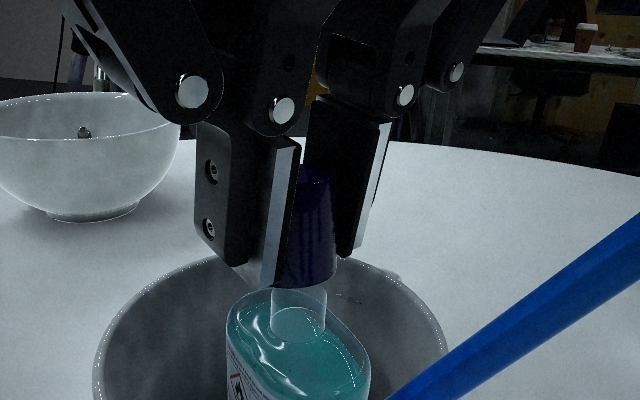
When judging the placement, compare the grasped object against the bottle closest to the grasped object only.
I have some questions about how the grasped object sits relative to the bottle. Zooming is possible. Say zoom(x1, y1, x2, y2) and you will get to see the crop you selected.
zoom(180, 160, 420, 400)
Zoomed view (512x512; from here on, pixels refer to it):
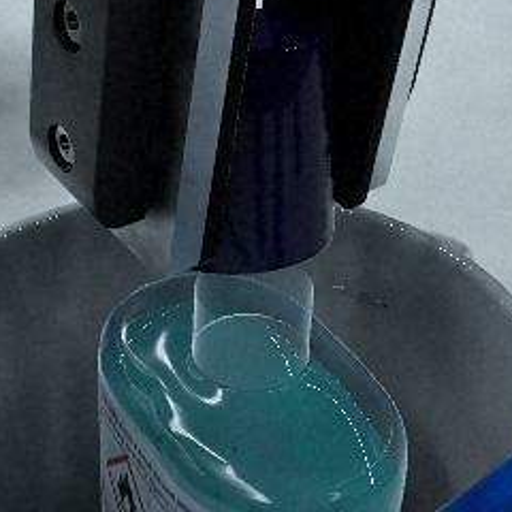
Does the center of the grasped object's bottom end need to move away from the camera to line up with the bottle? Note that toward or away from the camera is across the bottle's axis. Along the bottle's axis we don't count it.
no
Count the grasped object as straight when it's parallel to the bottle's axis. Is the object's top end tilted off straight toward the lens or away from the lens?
Away from the lens, 7 degrees.
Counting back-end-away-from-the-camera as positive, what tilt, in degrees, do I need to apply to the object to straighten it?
-7 degrees
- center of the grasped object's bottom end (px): (244, 234)
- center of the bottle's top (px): (253, 350)
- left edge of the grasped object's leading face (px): (154, 237)
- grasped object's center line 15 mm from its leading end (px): (238, 119)
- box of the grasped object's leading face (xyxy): [153, 198, 334, 276]
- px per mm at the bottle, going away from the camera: 5.0
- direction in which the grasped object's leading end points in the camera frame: [0.03, 0.96, 0.29]
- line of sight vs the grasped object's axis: 65°
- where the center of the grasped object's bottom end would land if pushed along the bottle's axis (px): (239, 345)
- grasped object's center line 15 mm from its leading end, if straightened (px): (249, 125)
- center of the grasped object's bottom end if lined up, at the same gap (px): (259, 238)
